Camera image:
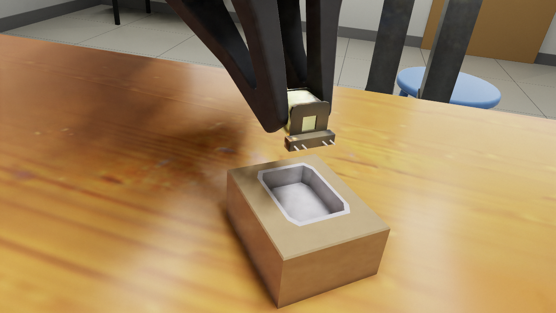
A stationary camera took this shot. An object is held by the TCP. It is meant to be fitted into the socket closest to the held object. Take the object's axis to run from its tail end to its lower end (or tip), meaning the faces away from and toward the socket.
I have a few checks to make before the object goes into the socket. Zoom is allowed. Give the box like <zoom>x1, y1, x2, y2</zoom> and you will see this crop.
<zoom>170, 50, 380, 260</zoom>
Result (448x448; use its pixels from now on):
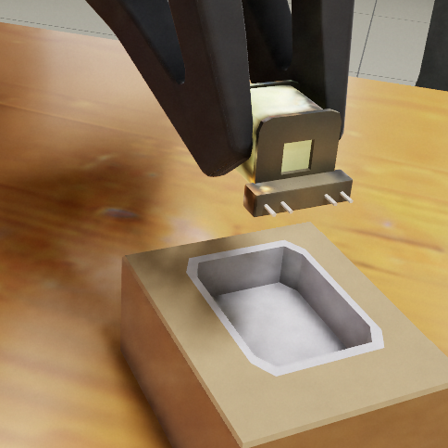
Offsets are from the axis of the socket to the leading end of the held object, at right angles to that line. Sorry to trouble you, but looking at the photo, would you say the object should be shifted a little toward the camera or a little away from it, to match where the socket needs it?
toward
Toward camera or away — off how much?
1.0 mm away from the camera.
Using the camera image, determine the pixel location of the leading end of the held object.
[273, 180]
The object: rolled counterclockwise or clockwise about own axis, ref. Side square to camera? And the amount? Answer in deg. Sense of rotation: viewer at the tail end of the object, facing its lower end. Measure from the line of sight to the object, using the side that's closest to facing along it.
counterclockwise, 30°
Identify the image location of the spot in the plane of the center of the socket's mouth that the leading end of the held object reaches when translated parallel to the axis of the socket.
[259, 294]
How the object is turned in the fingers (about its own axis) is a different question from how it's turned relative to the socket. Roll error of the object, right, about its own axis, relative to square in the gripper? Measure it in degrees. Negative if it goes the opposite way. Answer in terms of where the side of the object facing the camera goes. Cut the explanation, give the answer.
-2
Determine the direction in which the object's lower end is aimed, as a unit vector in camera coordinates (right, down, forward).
[-0.07, 0.86, 0.51]
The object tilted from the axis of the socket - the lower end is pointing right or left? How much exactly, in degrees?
right, 1°
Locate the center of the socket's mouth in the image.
[280, 300]
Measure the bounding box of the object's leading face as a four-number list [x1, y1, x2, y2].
[194, 142, 360, 227]
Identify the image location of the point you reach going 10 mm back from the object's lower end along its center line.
[279, 123]
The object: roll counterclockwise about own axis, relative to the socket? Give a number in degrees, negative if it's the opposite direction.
-1
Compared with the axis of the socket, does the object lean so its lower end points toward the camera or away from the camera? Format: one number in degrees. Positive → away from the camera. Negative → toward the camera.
-1
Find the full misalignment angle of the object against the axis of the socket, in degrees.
1°
